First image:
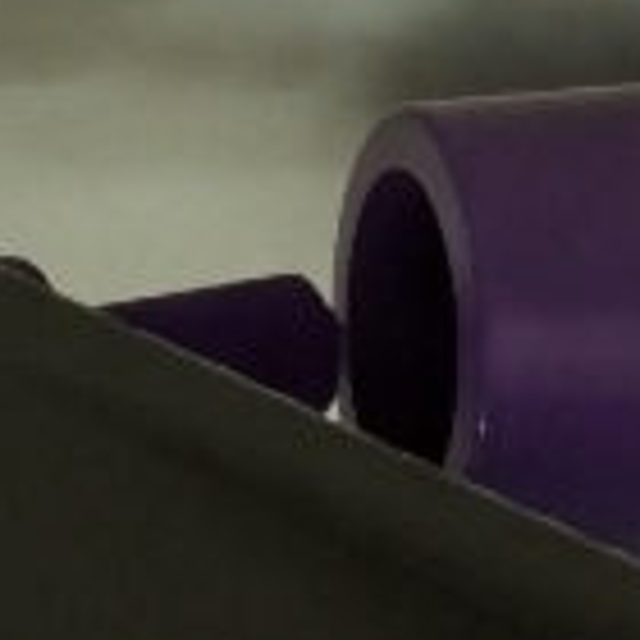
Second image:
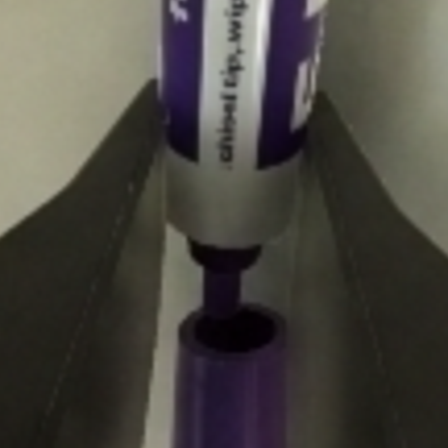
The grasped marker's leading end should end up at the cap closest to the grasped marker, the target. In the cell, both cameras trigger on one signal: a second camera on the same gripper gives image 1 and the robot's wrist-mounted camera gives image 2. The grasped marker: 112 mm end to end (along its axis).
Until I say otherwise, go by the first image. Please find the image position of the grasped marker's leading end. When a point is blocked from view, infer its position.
(351, 337)
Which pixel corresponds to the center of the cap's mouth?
(399, 337)
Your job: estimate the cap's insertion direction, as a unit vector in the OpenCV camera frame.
[0.95, -0.02, 0.32]
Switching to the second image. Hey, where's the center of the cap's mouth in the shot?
(234, 329)
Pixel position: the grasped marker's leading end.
(219, 316)
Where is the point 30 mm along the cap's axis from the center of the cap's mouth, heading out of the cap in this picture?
(235, 110)
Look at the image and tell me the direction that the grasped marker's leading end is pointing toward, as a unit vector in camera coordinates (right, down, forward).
[-0.07, 0.72, 0.69]
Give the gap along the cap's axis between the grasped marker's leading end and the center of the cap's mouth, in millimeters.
0.6
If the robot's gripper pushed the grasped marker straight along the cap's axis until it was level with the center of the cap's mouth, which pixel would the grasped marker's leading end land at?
(219, 320)
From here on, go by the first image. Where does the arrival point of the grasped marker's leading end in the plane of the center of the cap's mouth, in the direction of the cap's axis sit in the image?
(369, 336)
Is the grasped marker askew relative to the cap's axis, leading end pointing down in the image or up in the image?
up
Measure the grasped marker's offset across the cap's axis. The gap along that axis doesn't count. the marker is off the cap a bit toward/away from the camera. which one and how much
away, 3.0 mm
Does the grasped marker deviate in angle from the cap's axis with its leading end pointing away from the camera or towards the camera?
away
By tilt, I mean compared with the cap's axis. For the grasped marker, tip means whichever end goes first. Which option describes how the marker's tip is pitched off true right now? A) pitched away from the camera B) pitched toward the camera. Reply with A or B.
A
